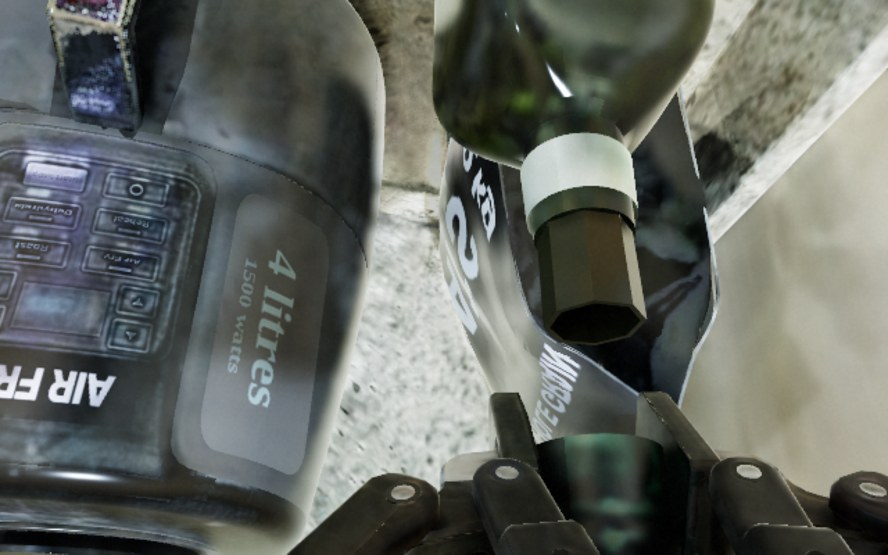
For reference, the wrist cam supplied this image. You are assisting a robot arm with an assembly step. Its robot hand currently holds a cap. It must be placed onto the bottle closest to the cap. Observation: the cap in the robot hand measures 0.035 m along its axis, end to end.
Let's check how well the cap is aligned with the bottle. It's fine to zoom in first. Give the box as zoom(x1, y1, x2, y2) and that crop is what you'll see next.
zoom(420, 185, 790, 555)
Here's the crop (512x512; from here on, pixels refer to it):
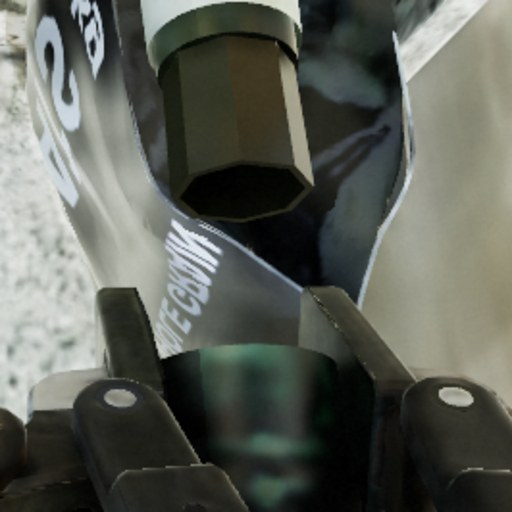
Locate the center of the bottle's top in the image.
(241, 193)
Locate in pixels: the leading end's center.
(237, 374)
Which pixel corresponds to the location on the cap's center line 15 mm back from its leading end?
(248, 472)
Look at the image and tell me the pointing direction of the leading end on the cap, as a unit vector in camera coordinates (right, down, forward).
[0.00, -0.86, 0.52]
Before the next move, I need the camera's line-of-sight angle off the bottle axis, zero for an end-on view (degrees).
64°
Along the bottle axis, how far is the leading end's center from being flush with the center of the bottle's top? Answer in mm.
34.5 mm
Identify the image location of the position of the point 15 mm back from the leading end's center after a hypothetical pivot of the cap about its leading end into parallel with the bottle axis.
(247, 472)
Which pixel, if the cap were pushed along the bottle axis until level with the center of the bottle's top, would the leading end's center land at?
(216, 182)
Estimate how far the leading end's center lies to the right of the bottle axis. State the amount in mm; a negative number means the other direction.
-4.1
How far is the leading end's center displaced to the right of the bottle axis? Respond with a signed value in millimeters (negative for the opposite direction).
-4.1
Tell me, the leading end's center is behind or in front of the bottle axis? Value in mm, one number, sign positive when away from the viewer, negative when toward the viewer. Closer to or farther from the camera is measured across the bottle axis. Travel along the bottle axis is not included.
-5.4
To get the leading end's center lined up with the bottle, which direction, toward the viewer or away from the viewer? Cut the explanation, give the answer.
away
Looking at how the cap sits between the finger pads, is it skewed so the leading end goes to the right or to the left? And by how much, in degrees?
0°
